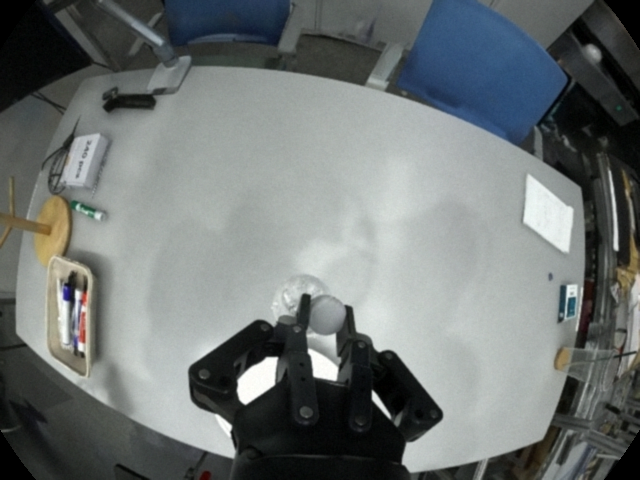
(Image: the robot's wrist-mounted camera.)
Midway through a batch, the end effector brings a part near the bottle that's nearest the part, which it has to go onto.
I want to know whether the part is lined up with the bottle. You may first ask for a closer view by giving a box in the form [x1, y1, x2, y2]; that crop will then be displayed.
[270, 260, 390, 380]
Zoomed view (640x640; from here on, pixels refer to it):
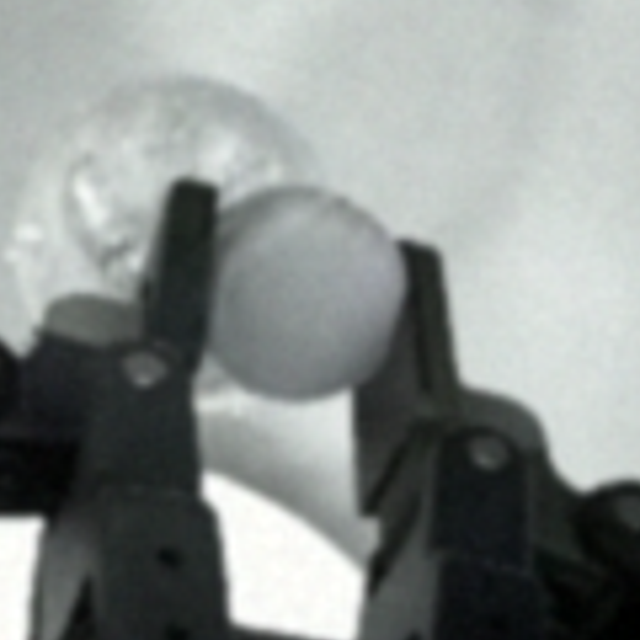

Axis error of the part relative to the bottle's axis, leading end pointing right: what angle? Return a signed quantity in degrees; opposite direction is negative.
-3.7

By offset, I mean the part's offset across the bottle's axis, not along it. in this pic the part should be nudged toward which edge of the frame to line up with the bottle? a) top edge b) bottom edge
b

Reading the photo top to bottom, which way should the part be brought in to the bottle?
Toward the bottom
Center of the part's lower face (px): (288, 285)
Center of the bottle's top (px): (182, 291)
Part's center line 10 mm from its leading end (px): (299, 297)
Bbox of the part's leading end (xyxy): [184, 182, 389, 385]
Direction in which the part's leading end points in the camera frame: [-0.13, 0.12, 0.98]

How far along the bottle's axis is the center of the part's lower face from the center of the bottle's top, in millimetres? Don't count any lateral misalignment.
Unclear when looking along the axis: roughly 0 to 20 mm. A look from the side would settle it.
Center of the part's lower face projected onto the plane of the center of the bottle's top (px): (284, 277)
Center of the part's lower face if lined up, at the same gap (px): (183, 300)
